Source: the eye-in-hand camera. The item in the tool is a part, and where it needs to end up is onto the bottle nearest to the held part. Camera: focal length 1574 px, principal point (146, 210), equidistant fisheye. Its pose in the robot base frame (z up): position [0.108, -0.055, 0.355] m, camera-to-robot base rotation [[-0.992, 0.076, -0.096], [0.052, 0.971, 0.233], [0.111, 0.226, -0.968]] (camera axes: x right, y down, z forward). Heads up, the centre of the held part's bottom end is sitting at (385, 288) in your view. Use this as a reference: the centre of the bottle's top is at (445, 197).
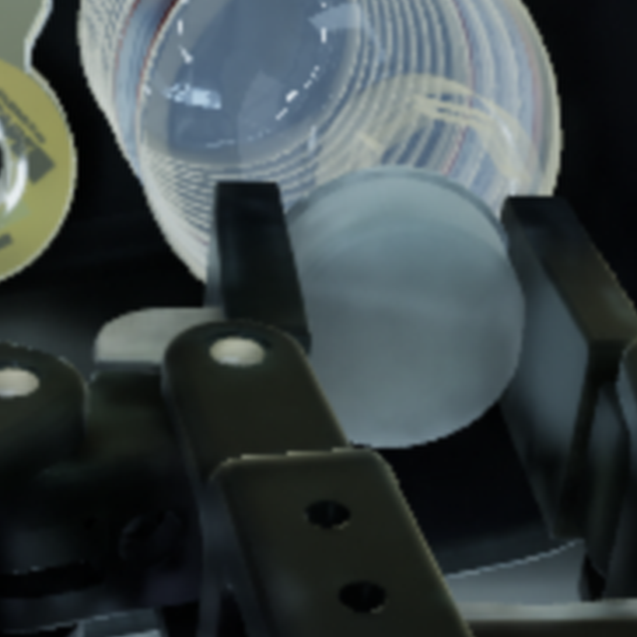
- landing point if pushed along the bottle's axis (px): (351, 252)

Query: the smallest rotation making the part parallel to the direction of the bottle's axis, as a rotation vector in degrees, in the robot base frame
[10, -7, 0]
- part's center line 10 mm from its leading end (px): (398, 330)
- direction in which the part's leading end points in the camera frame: [0.00, -0.39, 0.92]

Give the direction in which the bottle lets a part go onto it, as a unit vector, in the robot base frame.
[0.00, 0.00, -1.00]

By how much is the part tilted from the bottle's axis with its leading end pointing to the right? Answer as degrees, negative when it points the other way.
6

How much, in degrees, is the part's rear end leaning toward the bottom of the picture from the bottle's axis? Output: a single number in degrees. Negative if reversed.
10
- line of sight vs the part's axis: 27°

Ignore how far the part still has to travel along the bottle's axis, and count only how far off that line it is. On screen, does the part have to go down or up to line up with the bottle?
Up

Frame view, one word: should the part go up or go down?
up

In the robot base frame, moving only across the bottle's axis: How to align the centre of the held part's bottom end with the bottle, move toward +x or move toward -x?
-x
